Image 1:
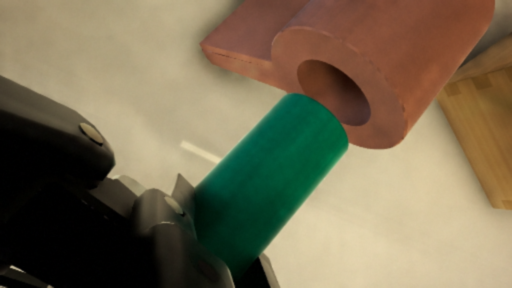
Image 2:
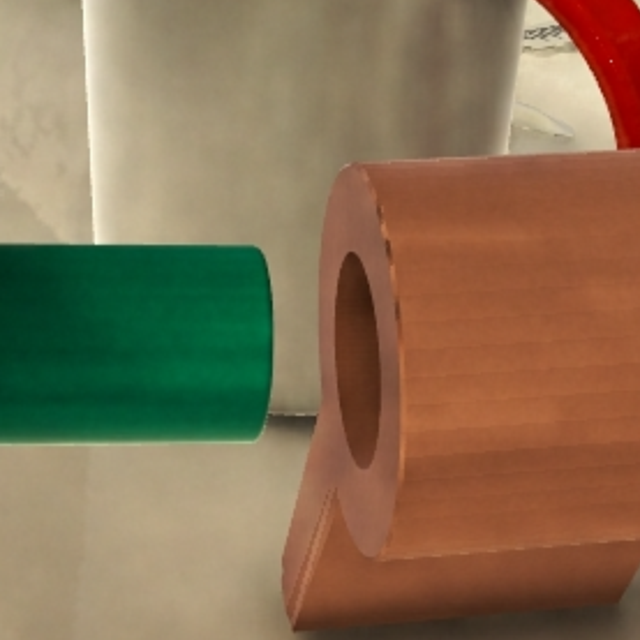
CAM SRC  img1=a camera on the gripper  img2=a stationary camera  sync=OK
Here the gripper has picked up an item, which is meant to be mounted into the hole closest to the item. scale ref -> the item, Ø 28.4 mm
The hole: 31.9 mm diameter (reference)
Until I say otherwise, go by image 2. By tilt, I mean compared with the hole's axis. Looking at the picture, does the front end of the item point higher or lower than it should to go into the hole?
lower
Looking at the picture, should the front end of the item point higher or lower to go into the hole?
higher
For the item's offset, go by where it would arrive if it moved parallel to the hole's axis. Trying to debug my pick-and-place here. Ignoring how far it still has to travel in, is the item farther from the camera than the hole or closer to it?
Closer
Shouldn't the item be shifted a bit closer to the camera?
No
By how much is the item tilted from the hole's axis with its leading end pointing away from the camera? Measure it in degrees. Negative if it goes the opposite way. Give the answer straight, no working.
0
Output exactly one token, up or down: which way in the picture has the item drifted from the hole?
up
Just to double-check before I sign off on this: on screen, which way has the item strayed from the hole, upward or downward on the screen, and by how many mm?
Upward, 3.3 mm
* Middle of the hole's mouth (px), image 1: (332, 94)
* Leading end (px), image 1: (314, 124)
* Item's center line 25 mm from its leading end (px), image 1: (267, 176)
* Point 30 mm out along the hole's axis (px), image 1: (279, 154)
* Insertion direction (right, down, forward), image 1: [0.65, -0.71, 0.27]
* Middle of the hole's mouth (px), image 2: (356, 360)
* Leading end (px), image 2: (258, 344)
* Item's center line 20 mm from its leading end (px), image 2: (119, 343)
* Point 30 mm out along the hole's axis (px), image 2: (152, 373)
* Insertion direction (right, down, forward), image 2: [0.97, -0.03, 0.26]
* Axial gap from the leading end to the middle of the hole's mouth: 14.9 mm
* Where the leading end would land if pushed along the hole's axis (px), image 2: (359, 337)
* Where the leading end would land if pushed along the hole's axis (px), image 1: (340, 94)
